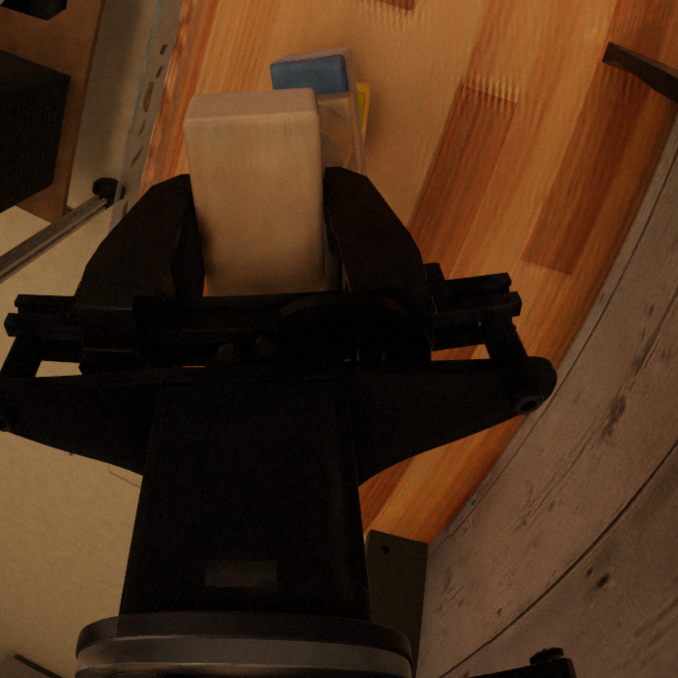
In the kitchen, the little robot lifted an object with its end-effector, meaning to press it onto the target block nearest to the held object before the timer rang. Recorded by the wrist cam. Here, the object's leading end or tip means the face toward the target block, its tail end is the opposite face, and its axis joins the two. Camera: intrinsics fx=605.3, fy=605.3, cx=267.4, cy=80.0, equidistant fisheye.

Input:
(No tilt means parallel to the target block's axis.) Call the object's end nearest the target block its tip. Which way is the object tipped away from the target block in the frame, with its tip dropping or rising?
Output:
rising
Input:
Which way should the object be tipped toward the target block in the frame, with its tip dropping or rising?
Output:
dropping
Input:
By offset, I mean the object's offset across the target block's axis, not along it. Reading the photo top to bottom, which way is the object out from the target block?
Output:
Toward the top
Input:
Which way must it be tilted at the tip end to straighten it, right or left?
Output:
right
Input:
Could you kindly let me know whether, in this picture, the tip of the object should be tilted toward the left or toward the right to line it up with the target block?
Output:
The tip should be tilted toward the right.
